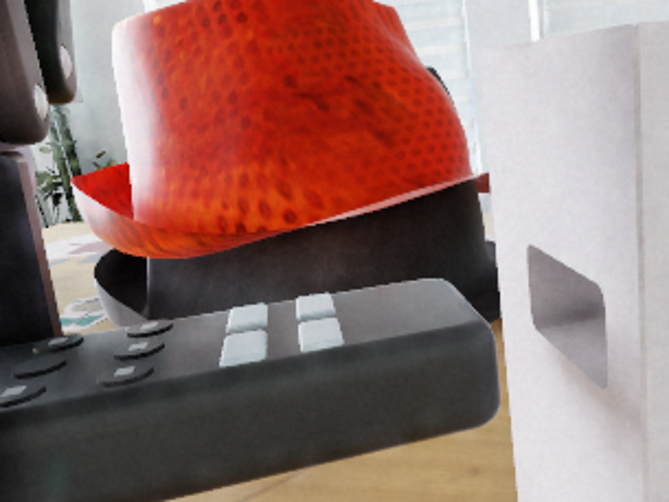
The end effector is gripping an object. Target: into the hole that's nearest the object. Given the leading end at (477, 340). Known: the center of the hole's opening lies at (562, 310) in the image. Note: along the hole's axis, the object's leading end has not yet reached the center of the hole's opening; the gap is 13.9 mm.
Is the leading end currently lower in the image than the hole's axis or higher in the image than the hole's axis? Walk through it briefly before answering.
Leading end at (477, 340), hole at (562, 310)
Gap along the axis ≈ 13.9 mm
Pushed straight in, it lands at (557, 325)
Its miss has a component of 13.7 px down in the image
Scale that way ≈ 6.07 px/mm
Offset = 13.7 / 6.07 = 2.3 mm
=> Lower
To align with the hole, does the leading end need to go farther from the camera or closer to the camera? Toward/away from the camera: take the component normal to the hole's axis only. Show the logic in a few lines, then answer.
Leading end at (477, 340), hole at (562, 310)
Gap along the axis ≈ 13.9 mm
Pushed straight in, it lands at (557, 325)
Its miss has a component of 8.3 px farther from the camera
Scale that way ≈ 2.02 px/mm
Offset = 8.3 / 2.02 = 4.1 mm
=> Closer
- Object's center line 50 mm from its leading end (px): (132, 407)
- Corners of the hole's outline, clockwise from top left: (525, 240), (604, 288), (609, 396), (531, 326)
